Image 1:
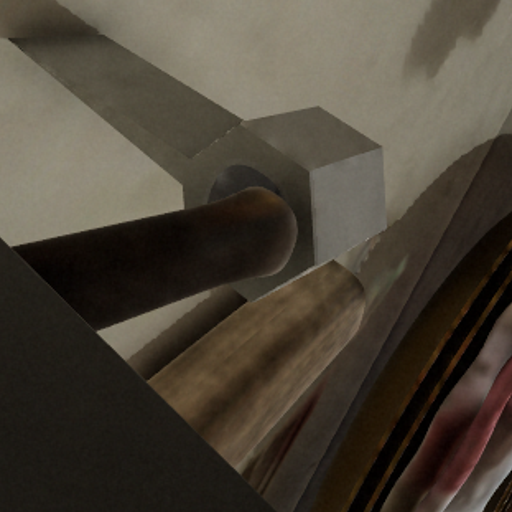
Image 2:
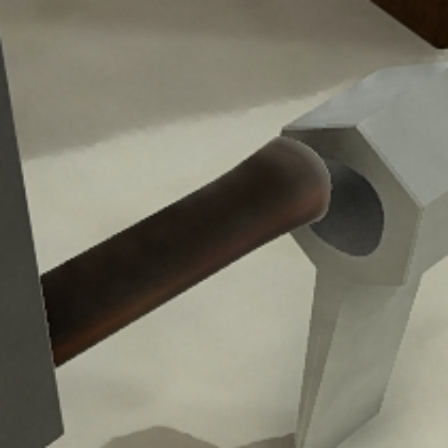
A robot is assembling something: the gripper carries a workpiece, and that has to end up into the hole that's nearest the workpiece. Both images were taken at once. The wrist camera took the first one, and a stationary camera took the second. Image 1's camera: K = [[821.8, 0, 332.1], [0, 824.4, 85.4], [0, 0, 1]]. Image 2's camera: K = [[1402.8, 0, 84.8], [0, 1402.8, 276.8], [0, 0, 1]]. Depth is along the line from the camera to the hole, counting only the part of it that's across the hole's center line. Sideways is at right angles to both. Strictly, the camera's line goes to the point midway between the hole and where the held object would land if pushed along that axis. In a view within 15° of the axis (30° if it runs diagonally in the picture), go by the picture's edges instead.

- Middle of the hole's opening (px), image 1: (245, 213)
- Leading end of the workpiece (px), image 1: (265, 229)
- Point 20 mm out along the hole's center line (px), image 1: (150, 248)
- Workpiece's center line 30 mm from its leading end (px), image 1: (103, 277)
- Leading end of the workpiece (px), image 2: (303, 174)
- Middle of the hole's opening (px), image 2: (340, 207)
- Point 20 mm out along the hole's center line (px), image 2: (240, 274)
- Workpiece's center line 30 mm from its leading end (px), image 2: (128, 275)
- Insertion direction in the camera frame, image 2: [0.72, -0.44, 0.54]
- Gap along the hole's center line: 5.3 mm
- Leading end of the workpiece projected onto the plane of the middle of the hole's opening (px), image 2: (329, 158)
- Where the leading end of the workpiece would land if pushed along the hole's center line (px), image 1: (286, 220)

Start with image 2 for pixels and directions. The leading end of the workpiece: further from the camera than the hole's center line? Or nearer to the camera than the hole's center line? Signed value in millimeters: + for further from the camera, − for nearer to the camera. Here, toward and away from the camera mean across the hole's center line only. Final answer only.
-3.4

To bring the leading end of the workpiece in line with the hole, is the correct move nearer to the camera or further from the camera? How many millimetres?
Further, 3.4 mm

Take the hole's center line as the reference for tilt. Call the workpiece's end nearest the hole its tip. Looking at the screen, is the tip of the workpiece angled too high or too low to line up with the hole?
Too low

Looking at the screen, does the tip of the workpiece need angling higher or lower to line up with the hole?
Higher

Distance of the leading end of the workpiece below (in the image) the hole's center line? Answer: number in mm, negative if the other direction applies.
-6.2

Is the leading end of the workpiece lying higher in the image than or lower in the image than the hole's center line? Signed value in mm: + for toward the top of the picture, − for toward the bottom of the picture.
6.2

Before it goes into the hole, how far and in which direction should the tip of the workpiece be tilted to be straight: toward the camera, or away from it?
3° away from the camera

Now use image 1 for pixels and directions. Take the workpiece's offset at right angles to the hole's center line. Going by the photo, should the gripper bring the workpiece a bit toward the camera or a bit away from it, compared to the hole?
A bit away from the camera, 6.4 mm.

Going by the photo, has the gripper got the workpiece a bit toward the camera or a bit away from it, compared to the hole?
A bit toward the camera, 6.4 mm.
